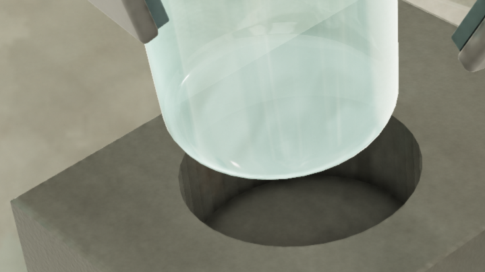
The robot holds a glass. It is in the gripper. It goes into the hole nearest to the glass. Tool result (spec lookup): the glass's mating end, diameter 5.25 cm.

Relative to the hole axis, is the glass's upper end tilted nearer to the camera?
Yes

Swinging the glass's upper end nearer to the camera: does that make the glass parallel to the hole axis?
No

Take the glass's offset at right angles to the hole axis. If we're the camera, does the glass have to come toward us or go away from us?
toward us

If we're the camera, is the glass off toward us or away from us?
away from us

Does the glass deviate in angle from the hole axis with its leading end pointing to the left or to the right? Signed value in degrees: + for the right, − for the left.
1

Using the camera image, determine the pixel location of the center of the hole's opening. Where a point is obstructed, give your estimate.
(299, 166)

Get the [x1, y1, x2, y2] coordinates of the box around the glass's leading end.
[166, 32, 395, 182]

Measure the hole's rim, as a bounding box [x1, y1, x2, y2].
[178, 95, 422, 246]

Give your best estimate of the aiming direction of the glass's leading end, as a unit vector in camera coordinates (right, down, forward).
[0.13, 0.72, 0.68]

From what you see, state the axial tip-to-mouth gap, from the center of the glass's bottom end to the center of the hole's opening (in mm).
13.4 mm

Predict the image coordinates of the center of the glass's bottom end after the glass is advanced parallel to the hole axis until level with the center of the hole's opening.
(285, 152)

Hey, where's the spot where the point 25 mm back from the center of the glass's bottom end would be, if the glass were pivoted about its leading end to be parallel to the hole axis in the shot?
(269, 6)

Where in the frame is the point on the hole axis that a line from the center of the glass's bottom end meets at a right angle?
(294, 117)

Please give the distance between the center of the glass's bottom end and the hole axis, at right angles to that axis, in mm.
6.1 mm
